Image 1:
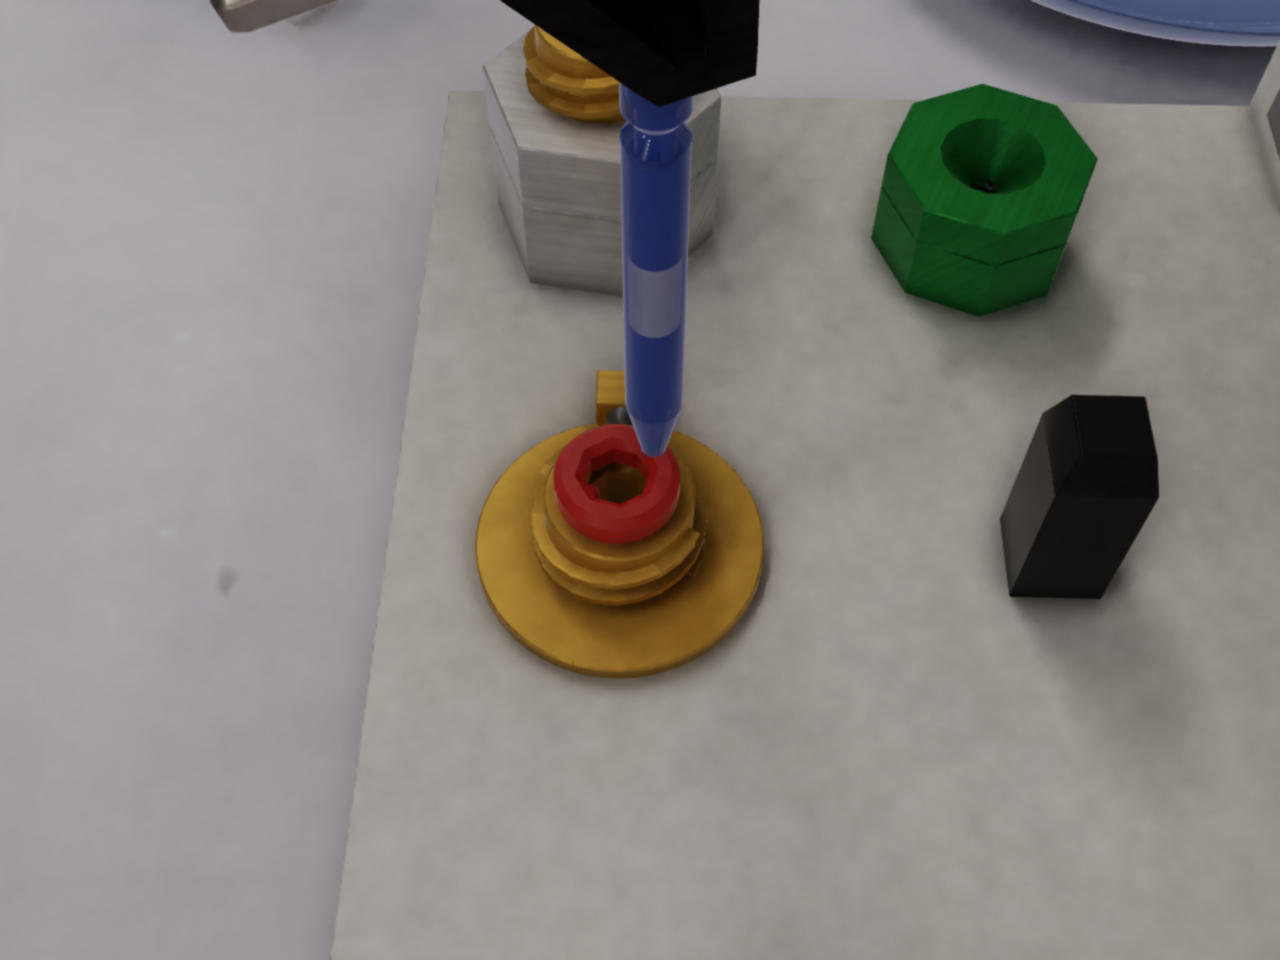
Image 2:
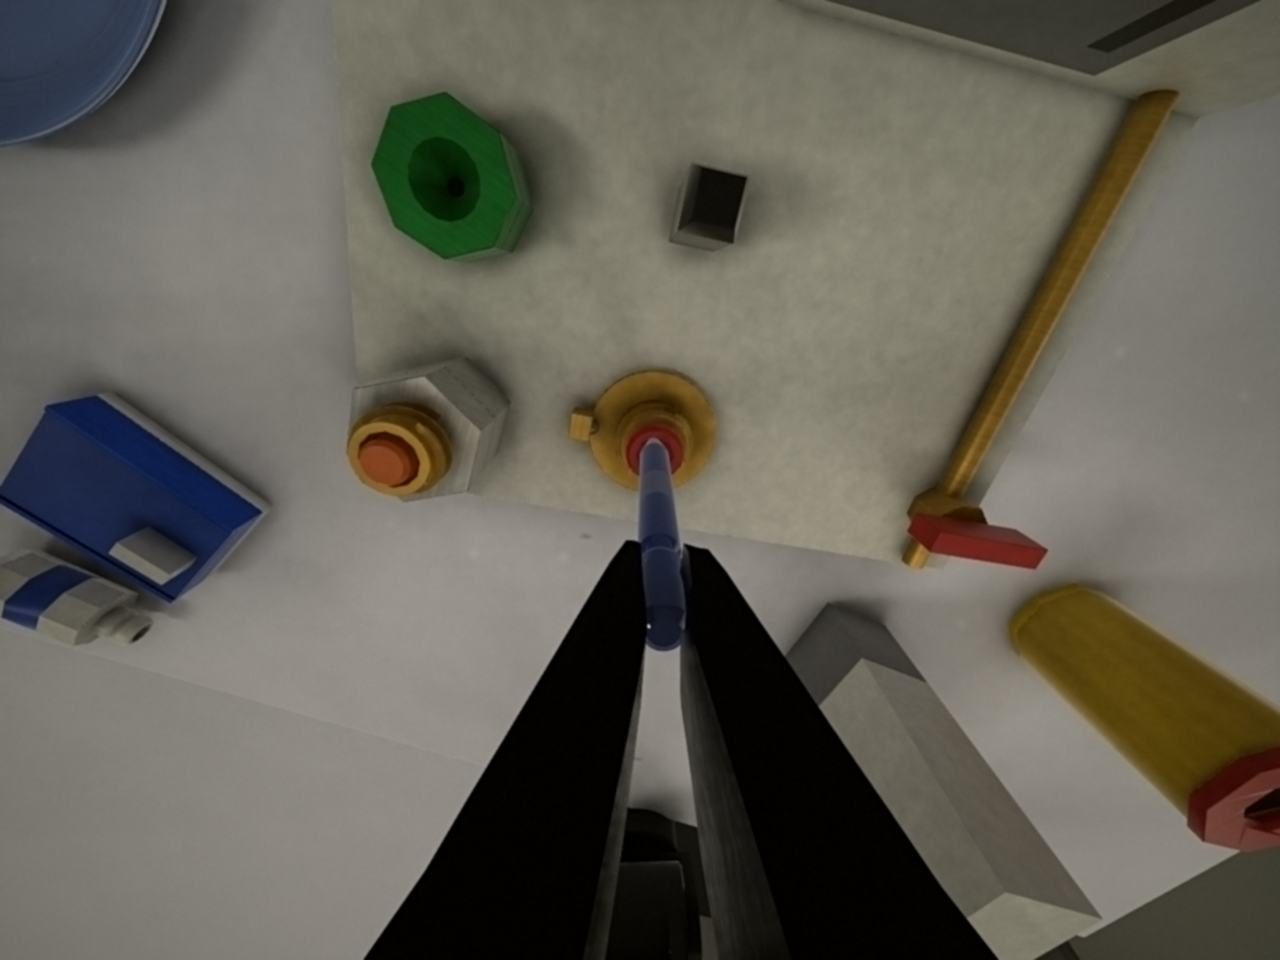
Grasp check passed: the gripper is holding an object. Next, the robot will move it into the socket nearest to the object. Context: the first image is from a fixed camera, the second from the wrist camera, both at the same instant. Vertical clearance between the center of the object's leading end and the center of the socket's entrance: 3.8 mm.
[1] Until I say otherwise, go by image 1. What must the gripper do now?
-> Shift the object 5.2 mm left and 1.5 mm to the near side. Then guide it straight in.
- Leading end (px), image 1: (653, 447)
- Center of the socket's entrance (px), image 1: (616, 471)
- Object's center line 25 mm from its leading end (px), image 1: (654, 332)
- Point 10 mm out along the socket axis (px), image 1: (615, 431)
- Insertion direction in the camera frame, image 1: [0.00, 0.54, 0.84]
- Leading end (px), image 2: (653, 443)
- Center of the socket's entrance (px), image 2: (654, 455)
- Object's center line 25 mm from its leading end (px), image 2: (655, 477)
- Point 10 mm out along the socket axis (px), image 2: (656, 468)
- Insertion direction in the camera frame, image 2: [-0.02, -0.41, 0.91]
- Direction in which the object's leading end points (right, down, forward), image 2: [0.01, -0.41, 0.91]
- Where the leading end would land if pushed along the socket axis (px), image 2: (653, 438)
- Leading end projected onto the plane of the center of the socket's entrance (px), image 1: (653, 462)

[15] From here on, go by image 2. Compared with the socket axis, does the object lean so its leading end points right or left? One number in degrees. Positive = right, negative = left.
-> 2

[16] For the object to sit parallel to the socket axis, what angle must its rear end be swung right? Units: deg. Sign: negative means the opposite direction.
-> 2

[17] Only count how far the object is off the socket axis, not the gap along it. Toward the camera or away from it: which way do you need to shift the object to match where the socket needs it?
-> Away

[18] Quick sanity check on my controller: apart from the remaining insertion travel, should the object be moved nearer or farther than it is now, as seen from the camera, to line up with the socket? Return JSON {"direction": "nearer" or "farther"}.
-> {"direction": "farther"}
